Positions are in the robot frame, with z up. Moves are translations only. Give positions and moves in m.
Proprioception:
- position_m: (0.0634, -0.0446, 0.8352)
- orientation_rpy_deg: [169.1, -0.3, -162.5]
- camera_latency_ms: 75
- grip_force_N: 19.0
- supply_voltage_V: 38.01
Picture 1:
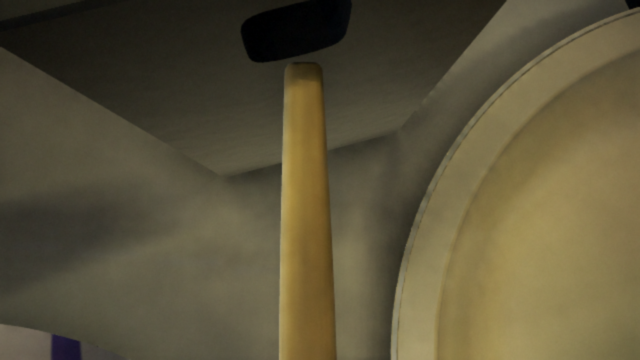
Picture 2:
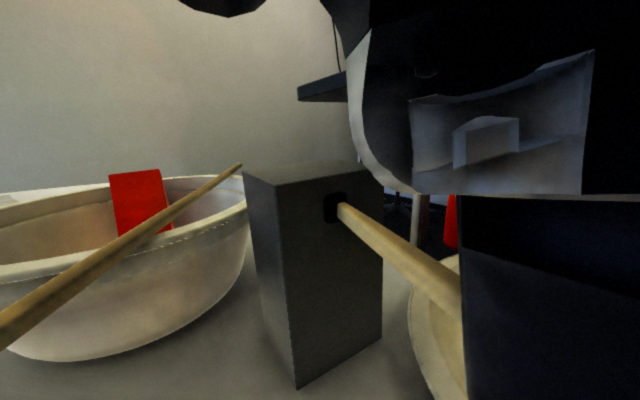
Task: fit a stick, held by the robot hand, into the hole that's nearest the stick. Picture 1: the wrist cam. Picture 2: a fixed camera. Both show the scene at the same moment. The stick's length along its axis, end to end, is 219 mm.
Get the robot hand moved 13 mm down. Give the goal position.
(0.0634, -0.0446, 0.8222)
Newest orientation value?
[169.1, -0.3, -162.5]
